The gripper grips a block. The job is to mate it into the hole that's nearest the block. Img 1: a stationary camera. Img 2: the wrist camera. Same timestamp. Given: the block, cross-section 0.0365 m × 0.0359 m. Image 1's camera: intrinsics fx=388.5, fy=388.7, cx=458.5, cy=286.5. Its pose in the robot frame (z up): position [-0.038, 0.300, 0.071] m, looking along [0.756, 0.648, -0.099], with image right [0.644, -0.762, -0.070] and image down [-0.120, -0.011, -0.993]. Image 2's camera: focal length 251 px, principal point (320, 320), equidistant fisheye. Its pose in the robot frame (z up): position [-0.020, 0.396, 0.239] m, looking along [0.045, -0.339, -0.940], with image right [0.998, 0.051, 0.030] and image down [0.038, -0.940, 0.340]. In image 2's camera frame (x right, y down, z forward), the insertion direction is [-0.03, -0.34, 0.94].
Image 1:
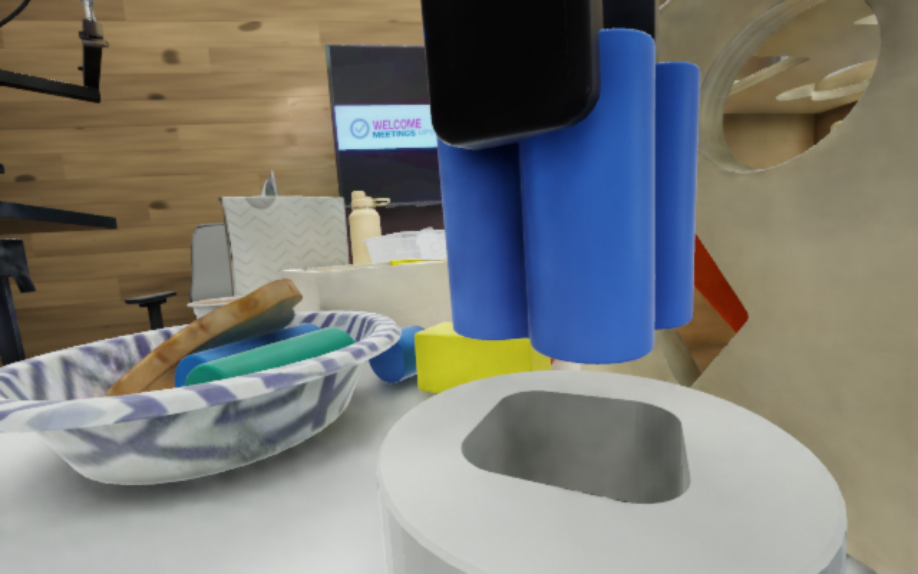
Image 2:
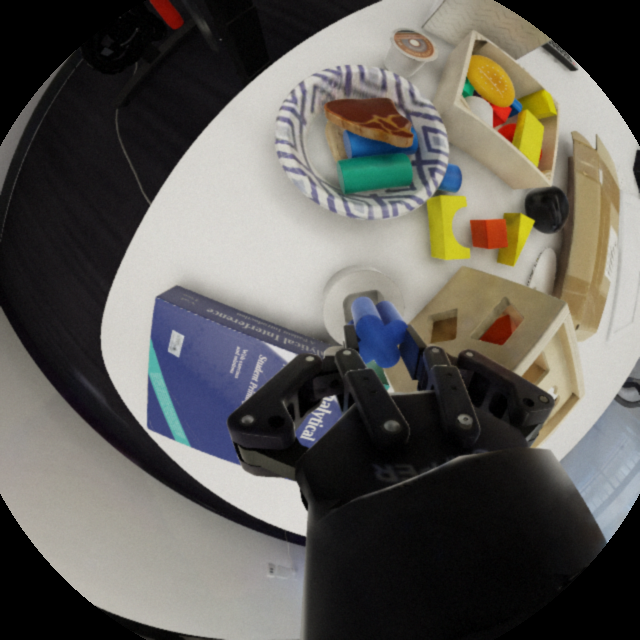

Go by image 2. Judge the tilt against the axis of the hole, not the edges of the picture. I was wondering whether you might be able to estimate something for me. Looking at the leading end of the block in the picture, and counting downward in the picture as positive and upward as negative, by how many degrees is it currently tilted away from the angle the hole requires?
-2°
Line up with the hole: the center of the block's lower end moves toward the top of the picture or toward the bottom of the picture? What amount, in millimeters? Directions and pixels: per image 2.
0 mm
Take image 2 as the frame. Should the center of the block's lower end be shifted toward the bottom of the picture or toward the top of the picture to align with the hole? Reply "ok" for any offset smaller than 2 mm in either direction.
ok
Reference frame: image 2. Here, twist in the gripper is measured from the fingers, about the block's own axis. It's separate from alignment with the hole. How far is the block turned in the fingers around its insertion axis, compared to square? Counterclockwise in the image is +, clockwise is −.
-11°
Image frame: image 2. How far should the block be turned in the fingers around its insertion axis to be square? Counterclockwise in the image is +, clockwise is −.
11°
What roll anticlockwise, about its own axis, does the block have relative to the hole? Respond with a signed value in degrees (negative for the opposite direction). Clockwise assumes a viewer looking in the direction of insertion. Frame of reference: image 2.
-20
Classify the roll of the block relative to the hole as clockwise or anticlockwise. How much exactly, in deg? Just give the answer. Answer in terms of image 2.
clockwise, 20°
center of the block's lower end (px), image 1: (568, 321)
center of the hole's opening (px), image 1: (573, 430)
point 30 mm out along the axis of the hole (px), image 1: (566, 274)
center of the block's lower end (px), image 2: (370, 320)
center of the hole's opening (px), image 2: (364, 312)
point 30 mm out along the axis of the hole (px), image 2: (372, 324)
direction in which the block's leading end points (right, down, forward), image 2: [0.04, -0.37, 0.93]
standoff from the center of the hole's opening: 21 mm
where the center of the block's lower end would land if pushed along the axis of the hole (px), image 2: (365, 311)
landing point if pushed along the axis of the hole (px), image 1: (572, 429)
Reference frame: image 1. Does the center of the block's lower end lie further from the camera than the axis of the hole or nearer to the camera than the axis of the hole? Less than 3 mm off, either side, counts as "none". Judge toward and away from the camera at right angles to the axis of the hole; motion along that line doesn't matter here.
none
